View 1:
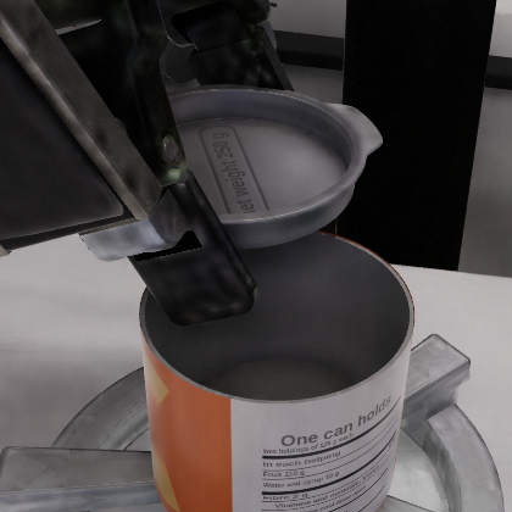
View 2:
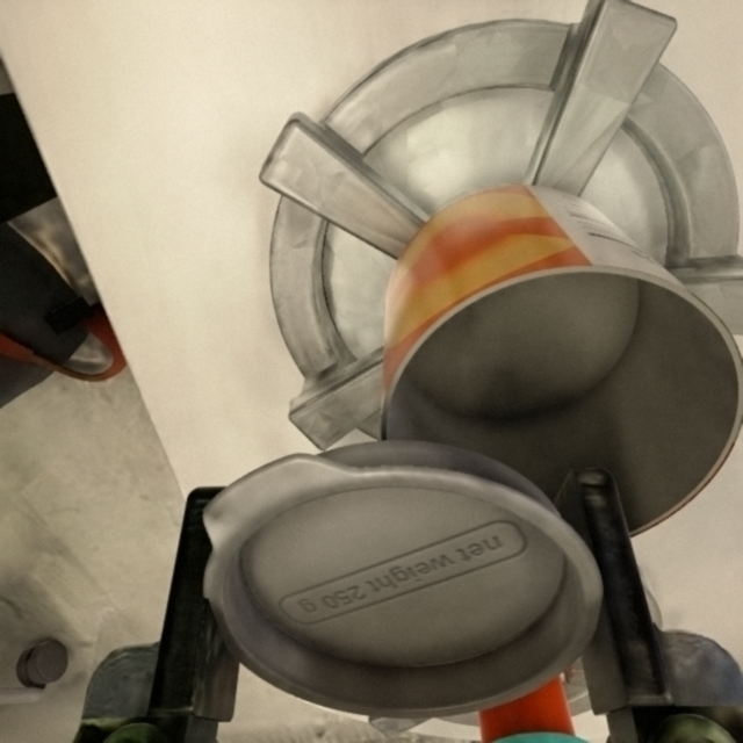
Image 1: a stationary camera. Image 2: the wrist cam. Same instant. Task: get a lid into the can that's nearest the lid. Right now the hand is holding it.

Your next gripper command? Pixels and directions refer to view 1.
Shift the lid 11.2 mm right and 33.2 mm to the near side. Then guide it straight in.
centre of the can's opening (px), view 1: (280, 306)
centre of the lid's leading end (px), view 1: (234, 178)
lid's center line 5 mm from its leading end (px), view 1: (234, 161)
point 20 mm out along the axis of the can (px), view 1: (282, 240)
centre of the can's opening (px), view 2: (556, 432)
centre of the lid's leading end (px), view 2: (399, 569)
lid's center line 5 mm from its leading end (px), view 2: (399, 593)
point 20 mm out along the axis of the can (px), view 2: (588, 512)
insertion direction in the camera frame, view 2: [0.04, -0.51, 0.86]
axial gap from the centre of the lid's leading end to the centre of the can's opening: 14.4 mm
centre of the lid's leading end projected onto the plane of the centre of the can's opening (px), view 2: (399, 512)
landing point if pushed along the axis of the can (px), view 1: (235, 224)
